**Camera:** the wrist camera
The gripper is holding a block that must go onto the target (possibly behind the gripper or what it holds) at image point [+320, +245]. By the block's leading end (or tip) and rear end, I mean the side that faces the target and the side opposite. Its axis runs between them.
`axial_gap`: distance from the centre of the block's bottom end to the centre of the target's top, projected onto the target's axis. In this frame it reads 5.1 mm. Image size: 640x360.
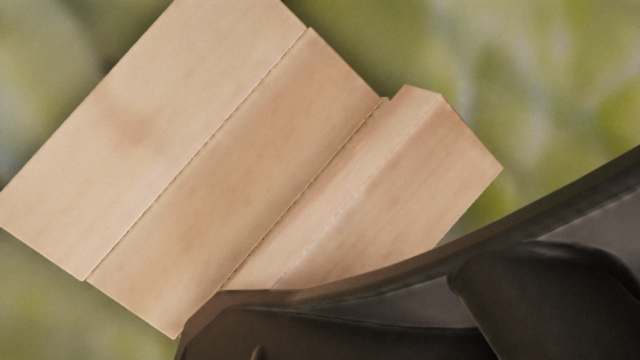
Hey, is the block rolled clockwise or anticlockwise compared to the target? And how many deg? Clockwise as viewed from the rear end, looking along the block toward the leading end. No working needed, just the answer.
1° anticlockwise

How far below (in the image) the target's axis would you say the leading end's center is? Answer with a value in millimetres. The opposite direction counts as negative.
-3.0

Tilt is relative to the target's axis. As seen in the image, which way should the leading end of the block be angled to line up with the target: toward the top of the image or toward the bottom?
bottom

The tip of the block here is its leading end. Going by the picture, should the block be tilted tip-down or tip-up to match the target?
tip-down

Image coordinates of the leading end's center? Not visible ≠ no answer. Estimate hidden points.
x=329, y=239

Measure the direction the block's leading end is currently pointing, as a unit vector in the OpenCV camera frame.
[-0.33, -0.30, 0.89]

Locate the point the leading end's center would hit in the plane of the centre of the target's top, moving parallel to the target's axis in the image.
x=323, y=233
